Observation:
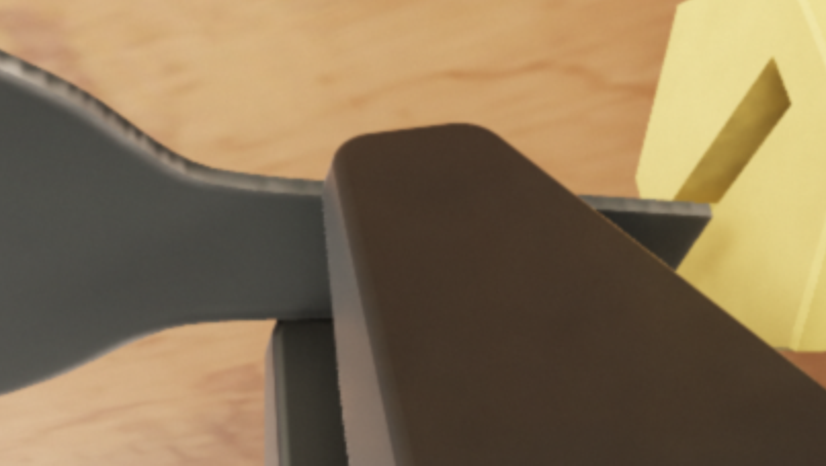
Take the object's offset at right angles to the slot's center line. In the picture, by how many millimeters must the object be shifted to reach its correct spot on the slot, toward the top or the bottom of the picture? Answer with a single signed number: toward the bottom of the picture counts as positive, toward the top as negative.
-8.3 mm

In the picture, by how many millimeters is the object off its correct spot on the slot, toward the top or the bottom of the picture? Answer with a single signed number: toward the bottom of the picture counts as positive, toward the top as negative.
+8.3 mm

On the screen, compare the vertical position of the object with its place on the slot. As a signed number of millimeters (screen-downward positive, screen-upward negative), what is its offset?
+8.3 mm

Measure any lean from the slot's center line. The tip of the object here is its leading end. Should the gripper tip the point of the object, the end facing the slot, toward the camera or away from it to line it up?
Away from it

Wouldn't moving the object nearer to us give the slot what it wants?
Yes

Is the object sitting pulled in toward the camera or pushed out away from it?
Pushed out away from the camera, 1.2 mm.

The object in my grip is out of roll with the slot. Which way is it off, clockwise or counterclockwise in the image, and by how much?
Clockwise, by 2°.

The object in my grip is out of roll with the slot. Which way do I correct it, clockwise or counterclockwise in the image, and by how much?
Counterclockwise, by 2°.

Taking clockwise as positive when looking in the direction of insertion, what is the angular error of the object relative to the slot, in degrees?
2°
